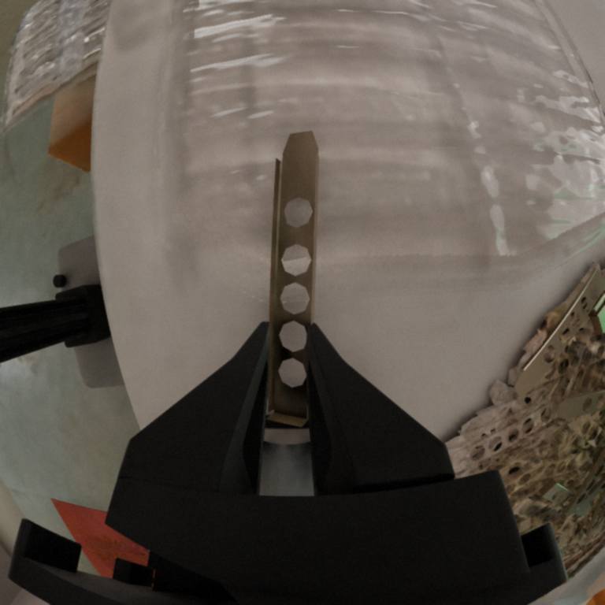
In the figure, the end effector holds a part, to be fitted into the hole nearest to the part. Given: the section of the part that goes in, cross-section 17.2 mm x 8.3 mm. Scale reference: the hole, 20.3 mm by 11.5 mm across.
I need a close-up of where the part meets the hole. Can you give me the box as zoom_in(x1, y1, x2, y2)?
zoom_in(170, 240, 380, 450)
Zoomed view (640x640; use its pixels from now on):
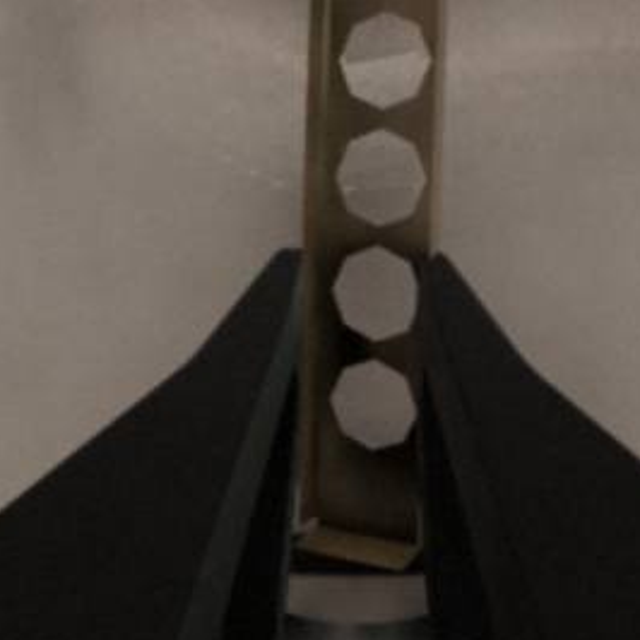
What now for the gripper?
Turn the part 23° counterclockwise, as seen from its tail end. Then guide it straight in.
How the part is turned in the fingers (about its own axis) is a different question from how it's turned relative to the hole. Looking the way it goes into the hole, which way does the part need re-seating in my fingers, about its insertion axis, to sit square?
Counterclockwise
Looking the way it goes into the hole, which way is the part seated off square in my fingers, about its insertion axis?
Clockwise
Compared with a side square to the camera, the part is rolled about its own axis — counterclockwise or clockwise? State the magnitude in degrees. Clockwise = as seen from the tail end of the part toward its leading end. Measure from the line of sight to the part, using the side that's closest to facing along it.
clockwise, 24°
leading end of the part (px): x=358, y=546
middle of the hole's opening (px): x=359, y=553
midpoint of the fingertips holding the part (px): x=360, y=286
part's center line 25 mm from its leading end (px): x=360, y=370
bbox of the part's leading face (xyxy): [293, 524, 425, 570]
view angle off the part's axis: 63°
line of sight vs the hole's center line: 62°
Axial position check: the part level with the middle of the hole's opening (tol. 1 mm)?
yes
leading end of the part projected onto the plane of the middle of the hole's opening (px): x=358, y=551
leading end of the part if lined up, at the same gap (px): x=359, y=548
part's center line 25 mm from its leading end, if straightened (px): x=357, y=370
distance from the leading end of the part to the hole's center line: 0.7 mm
